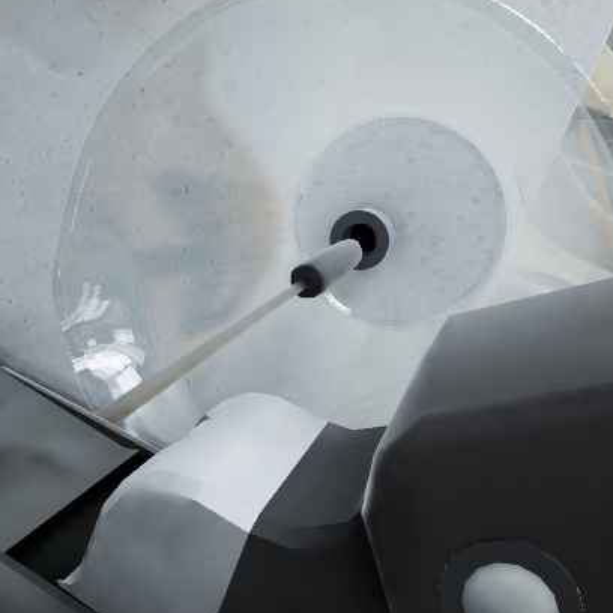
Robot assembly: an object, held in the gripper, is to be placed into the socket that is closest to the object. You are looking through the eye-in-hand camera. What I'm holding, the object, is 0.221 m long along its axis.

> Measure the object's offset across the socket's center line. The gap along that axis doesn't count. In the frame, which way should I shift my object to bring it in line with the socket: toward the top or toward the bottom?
top
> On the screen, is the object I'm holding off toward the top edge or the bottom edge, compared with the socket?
bottom
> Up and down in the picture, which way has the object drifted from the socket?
Down
